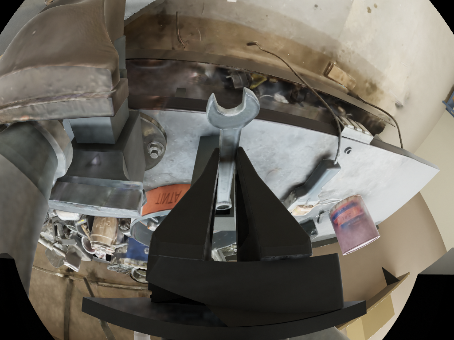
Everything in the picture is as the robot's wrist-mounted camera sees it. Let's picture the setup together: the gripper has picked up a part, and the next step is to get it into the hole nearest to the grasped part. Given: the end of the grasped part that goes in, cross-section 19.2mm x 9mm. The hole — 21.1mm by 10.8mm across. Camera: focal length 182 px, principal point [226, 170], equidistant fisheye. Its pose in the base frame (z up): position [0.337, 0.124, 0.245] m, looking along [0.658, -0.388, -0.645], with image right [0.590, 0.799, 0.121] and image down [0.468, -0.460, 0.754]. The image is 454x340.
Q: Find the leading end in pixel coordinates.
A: [222, 206]

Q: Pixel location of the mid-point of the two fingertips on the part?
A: [227, 153]

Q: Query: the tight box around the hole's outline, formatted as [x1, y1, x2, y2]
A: [211, 206, 229, 214]

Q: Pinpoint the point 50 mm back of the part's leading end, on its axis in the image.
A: [224, 189]

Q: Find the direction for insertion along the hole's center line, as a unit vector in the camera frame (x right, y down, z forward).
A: [0.08, 0.64, 0.76]

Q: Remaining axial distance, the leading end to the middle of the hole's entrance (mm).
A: Hard to tell from this far: roughly 0 to 11 mm. A closer look would help.

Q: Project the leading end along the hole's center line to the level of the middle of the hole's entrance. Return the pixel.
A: [222, 208]

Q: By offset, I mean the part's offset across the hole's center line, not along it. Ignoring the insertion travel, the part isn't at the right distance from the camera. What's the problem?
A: It's too far from the camera.

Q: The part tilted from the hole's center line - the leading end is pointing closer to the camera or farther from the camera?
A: farther

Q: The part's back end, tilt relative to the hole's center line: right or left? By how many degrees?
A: right, 5.8°

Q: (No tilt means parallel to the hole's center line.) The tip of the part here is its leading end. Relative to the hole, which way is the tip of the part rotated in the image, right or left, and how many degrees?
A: Left, 5.8 degrees

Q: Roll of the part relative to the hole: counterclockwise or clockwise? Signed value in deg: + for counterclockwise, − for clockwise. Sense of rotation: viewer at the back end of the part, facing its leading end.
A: +8.5

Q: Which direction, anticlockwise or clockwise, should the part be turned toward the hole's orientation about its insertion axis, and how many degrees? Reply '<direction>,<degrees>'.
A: clockwise,8.5

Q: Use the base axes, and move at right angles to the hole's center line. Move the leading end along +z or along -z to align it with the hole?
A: +z

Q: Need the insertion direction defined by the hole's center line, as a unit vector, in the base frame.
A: [0.85, -0.52, 0.00]

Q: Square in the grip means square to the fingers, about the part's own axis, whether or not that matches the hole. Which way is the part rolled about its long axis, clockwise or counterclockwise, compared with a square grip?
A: counterclockwise
